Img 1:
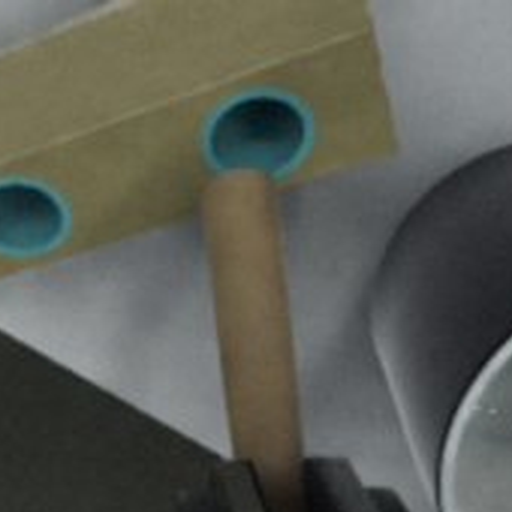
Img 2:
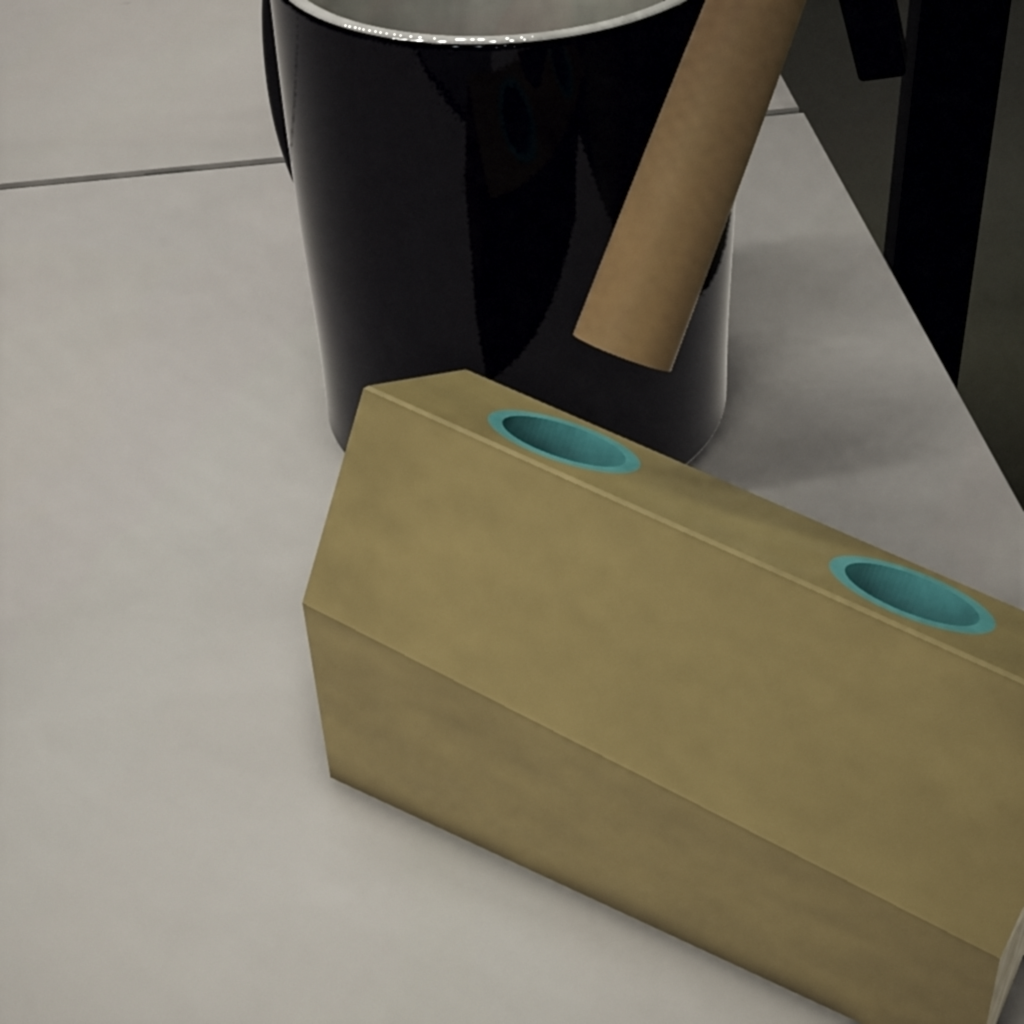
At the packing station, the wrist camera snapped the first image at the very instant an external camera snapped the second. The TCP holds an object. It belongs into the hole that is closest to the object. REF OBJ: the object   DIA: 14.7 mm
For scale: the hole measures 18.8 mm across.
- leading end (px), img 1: (239, 196)
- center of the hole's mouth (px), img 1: (257, 137)
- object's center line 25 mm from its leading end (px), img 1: (251, 302)
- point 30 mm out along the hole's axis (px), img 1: (268, 247)
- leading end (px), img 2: (622, 352)
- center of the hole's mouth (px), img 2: (564, 440)
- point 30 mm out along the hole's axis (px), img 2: (628, 243)
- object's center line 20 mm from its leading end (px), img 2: (673, 217)
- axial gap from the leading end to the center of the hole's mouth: 15.5 mm
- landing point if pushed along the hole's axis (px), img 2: (588, 453)
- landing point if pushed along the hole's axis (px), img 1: (234, 141)
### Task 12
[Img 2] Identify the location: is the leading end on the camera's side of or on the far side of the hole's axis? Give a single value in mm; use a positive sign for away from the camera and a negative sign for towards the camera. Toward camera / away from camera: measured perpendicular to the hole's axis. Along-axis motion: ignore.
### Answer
-2.5
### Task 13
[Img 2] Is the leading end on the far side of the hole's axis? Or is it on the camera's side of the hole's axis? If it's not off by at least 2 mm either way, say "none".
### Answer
camera's side
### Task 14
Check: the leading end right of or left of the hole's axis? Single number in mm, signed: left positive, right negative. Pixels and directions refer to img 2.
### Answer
-3.9
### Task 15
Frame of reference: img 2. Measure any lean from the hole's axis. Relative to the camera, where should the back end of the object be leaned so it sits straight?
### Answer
Toward the camera
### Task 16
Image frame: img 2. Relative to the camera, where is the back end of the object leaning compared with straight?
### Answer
Away from the camera
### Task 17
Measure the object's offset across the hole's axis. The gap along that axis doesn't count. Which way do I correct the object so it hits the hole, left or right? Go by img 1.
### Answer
right
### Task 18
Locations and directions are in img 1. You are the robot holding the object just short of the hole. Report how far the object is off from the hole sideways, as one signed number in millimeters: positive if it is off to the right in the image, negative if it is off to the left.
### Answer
-4.6 mm
